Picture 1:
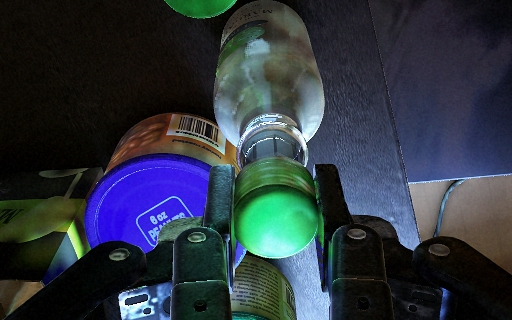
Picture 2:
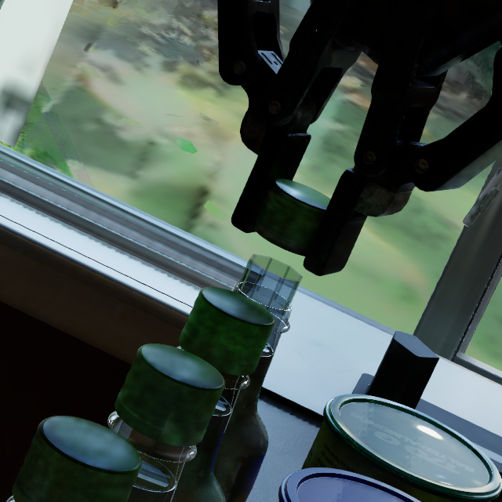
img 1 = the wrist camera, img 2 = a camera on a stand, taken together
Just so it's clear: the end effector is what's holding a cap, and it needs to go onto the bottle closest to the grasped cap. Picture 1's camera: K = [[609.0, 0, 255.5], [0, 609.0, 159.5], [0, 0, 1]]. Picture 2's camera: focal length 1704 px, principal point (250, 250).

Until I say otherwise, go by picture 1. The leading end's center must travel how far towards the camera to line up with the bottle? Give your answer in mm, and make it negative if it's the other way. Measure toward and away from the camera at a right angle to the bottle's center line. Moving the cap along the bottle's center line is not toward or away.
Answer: -2.0
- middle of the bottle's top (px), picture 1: (273, 180)
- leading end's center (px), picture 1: (274, 191)
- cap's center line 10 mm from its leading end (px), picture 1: (274, 209)
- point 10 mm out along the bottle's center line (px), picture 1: (274, 195)
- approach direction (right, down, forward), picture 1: [-0.01, -0.46, 0.89]
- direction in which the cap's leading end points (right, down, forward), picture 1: [0.00, -0.46, 0.89]
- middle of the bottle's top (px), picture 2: (276, 267)
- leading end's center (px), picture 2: (286, 240)
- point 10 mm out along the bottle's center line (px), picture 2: (287, 242)
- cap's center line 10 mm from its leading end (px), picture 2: (298, 214)
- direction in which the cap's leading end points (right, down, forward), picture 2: [-0.39, 0.88, 0.27]
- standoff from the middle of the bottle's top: 11.1 mm
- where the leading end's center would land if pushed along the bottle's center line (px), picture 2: (274, 268)
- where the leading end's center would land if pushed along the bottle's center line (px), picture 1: (273, 174)
